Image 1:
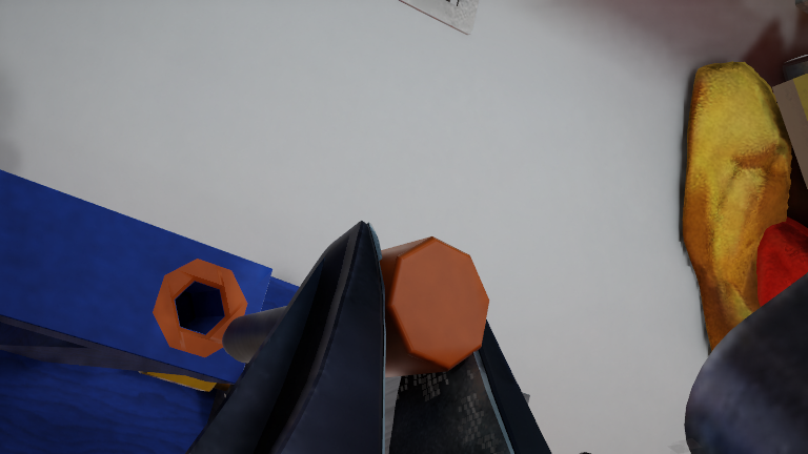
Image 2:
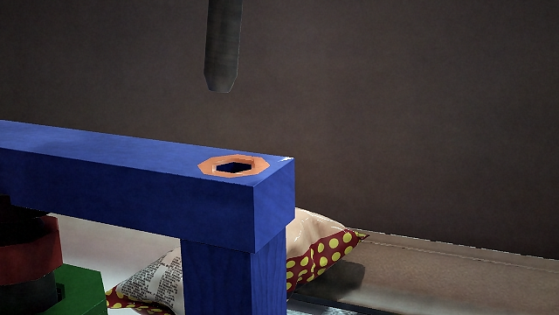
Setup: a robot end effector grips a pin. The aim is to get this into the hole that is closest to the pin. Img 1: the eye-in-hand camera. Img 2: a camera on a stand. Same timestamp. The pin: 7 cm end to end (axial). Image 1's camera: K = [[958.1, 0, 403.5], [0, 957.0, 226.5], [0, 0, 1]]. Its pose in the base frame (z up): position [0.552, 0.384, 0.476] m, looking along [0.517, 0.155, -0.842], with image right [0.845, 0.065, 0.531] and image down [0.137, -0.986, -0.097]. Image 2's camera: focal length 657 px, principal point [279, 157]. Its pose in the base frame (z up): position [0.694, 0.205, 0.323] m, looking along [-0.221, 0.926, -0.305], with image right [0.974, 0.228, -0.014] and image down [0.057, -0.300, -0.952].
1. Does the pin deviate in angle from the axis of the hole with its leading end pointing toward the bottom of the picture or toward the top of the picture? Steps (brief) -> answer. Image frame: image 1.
Leading end at [235, 341]
50 mm back along its center line: [370, 316]
If it were straight, that would be at [347, 342]
The difference has a component of 25.2 px toward the top of the picture
At about 5.82 px/mm, that's 25.2 / 5.82 = 4.3 mm
Its rear end leans asin(4.3 / 50) = 5° that way, so its leading end points toward the bottom of the picture
Answer: Down

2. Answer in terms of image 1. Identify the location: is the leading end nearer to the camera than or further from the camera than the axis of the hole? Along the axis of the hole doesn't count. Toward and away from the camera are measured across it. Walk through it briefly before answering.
Image 1: leading end at [235, 341], hole at [201, 307]
Image 2: leading end at [219, 91], hole at [233, 165]
Let g be the gap along the axis, d the offset away from image 1's camera, and s the offset downward in image 1
s ≈ 7.8 mm
In image 1 it looks 6.7 mm out along the axis: 0.35 g + 0.94 d - 0.04 s = 6.7
In image 2 it looks 22.5 mm out along the axis: 0.95 g - 0.06 d - 0.31 s = 22.5
Solving: g = 26.1 mm, d = -2.3 mm
Answer: Nearer

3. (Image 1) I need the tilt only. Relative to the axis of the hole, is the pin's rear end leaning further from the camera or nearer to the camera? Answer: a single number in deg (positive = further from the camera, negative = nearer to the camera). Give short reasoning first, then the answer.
If it were straight, the pin would be seen about 22° from end-on
It's seen about 28° from end-on
Its rear end leans 28 - 22 = 6° further from the camera, so its leading end points nearer to the camera
Answer: +6
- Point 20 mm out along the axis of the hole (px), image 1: [233, 305]
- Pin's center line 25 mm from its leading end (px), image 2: [225, 6]
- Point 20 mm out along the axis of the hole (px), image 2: [231, 104]
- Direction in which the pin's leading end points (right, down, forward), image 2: [-0.10, 0.97, 0.23]
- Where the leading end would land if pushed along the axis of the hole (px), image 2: [222, 173]
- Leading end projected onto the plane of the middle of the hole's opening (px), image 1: [193, 340]

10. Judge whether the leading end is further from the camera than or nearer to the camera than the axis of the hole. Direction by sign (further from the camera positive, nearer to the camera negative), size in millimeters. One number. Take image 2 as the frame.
-7.2

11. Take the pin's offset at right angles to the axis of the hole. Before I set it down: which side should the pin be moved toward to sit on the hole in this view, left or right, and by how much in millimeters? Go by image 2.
Right, 3.6 millimeters

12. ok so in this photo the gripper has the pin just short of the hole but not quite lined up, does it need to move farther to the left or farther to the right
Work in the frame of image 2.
farther to the right
